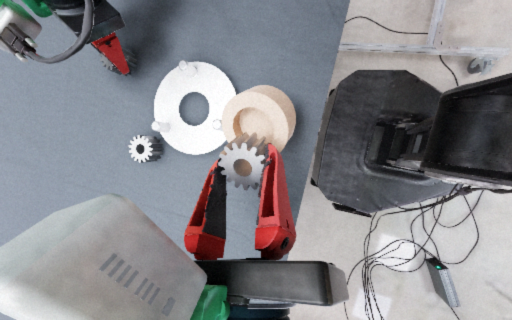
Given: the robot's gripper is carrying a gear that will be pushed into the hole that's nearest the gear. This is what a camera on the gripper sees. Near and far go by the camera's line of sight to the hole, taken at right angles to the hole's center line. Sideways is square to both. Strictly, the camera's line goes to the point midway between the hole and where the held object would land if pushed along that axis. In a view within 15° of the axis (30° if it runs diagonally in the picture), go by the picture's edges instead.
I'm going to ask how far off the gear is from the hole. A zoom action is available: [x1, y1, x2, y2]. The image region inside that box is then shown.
[190, 100, 320, 230]
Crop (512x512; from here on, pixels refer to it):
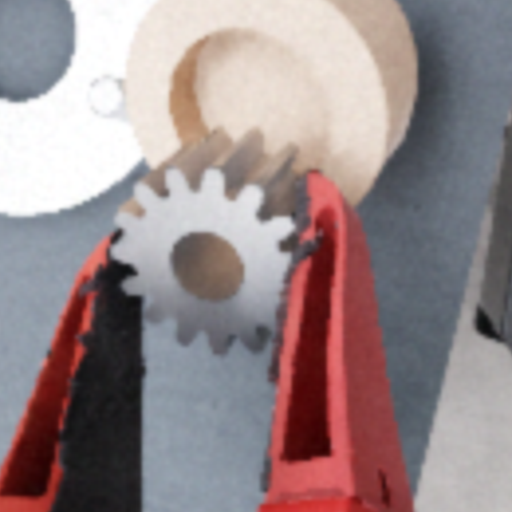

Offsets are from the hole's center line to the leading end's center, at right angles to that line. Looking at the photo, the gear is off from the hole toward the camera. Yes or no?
No

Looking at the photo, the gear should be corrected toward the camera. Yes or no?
Yes

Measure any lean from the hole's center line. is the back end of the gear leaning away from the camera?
no

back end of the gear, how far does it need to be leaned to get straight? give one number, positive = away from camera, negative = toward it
+7°

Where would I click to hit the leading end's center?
(248, 215)

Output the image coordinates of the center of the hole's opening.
(247, 116)

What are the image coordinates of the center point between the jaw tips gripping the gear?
(225, 224)

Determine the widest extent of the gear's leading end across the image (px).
187 px

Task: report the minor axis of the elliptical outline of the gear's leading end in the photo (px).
161 px

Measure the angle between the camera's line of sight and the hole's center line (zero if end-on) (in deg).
31 deg

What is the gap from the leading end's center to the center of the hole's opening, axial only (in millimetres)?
25 mm

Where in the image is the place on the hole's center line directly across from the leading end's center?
(204, 156)
